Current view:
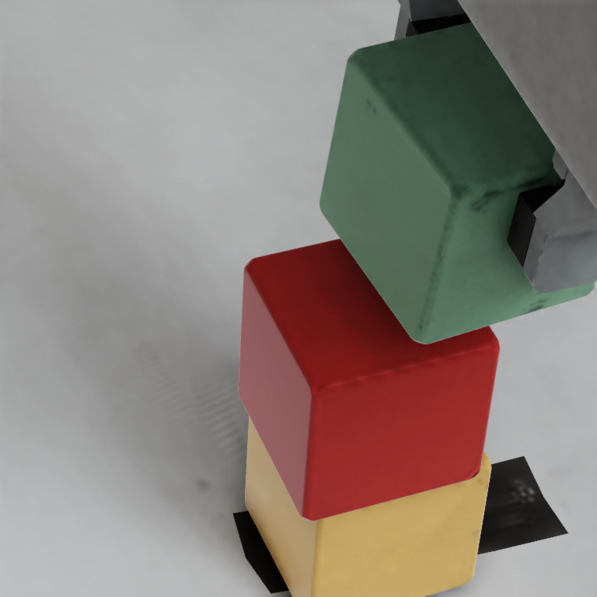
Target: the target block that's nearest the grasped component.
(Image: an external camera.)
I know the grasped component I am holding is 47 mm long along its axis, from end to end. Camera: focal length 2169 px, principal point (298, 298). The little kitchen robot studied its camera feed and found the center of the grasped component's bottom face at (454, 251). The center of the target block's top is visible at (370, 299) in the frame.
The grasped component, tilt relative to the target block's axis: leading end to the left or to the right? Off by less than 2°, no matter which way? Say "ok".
left

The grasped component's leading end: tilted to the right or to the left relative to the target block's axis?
left

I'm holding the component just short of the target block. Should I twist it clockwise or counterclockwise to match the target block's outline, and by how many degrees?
Clockwise, 6 degrees.

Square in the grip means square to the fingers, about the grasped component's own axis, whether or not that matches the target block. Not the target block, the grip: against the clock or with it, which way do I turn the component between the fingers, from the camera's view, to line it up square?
with

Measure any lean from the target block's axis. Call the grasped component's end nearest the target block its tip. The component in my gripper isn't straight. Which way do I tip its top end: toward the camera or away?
Away from the camera.

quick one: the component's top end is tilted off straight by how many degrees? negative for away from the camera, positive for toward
+2°

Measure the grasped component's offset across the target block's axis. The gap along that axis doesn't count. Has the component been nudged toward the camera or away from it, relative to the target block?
Toward it

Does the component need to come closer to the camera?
No.
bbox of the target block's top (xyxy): [241, 216, 504, 390]
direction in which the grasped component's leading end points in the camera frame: [-0.14, 0.69, 0.71]

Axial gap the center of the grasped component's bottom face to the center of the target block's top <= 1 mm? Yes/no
no
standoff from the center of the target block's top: 20.1 mm
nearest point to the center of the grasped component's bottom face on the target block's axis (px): (377, 235)
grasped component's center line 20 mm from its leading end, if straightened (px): (463, 184)
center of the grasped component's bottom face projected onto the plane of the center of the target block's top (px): (445, 315)
